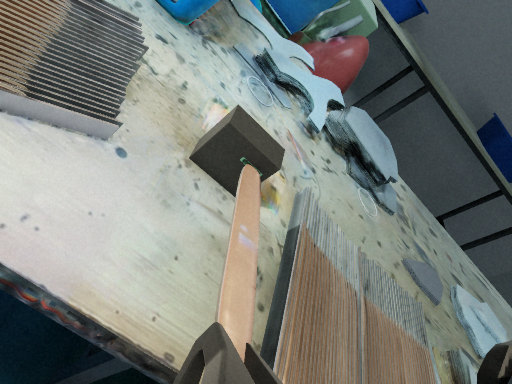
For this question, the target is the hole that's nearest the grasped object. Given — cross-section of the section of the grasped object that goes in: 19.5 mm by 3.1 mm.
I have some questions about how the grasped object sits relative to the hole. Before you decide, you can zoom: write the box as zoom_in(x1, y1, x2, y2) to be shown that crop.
zoom_in(180, 140, 290, 250)
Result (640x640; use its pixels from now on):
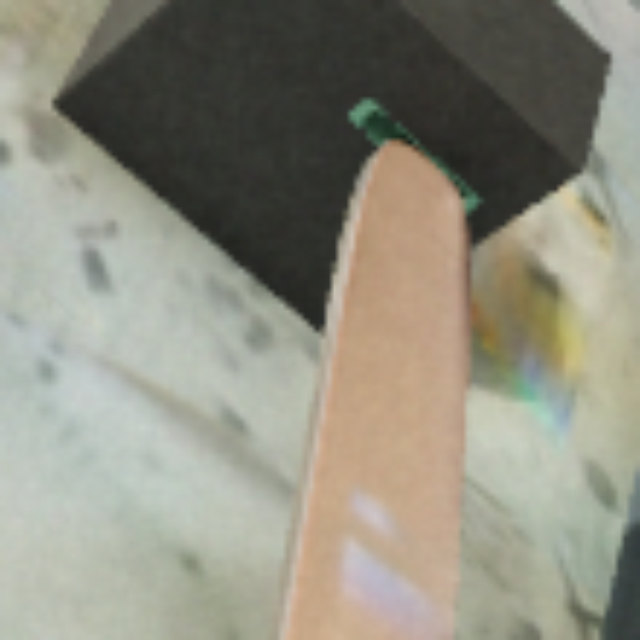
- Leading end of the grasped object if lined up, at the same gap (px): (406, 183)
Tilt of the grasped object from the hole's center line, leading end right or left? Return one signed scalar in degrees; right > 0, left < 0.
-5
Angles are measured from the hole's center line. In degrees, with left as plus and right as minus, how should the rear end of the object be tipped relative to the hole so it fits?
+5°
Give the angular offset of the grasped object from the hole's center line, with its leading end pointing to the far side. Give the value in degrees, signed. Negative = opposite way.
14
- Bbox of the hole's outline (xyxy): [357, 108, 471, 207]
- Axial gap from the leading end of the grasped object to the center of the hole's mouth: 6.6 mm
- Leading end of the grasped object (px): (420, 166)
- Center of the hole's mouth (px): (414, 158)
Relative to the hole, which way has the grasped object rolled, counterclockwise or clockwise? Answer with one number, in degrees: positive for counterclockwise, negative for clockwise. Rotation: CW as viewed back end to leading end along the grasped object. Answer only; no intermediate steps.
4
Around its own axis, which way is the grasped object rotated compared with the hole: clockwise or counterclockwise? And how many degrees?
Counterclockwise, 4°
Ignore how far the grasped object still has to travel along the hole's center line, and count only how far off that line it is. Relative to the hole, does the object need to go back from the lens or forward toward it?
Back from the lens, 4.1 mm.
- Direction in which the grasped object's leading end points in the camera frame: [0.04, -0.47, 0.88]
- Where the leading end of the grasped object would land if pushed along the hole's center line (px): (428, 140)
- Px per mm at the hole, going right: 6.5
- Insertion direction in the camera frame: [0.19, -0.63, 0.75]
